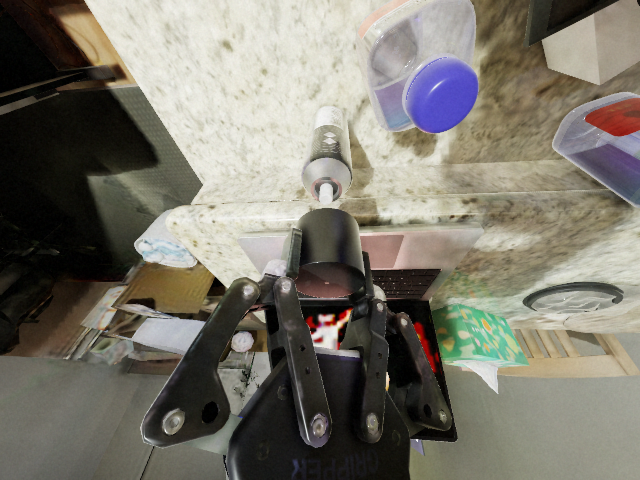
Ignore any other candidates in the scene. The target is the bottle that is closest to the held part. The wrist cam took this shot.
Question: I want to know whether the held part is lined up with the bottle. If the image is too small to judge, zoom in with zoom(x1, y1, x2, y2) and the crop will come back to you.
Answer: zoom(280, 170, 380, 270)
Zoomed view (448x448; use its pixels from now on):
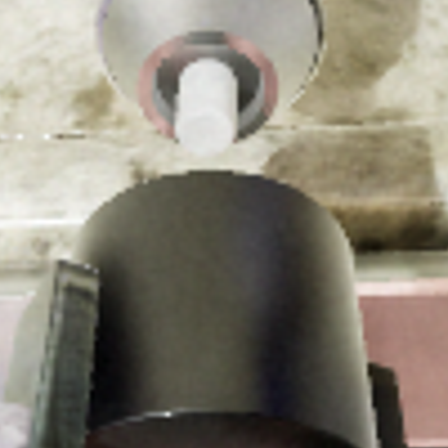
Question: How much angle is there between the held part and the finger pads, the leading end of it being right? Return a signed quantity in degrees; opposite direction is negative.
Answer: 1
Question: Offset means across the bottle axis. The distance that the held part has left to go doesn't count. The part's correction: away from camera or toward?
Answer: Toward the camera.
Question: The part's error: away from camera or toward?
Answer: Away from the camera.
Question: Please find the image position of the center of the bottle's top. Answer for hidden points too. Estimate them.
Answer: [205, 136]
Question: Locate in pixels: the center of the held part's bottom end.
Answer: [210, 275]
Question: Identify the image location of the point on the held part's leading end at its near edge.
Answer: [214, 168]
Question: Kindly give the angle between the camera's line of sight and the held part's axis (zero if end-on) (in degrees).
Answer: 48 deg
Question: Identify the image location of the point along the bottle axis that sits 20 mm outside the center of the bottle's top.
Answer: [202, 206]
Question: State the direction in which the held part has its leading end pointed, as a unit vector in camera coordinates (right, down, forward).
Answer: [0.02, -0.77, 0.63]
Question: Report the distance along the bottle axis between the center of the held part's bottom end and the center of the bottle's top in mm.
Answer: 30.8 mm
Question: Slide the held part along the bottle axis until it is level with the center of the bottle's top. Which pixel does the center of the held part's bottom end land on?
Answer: [213, 162]
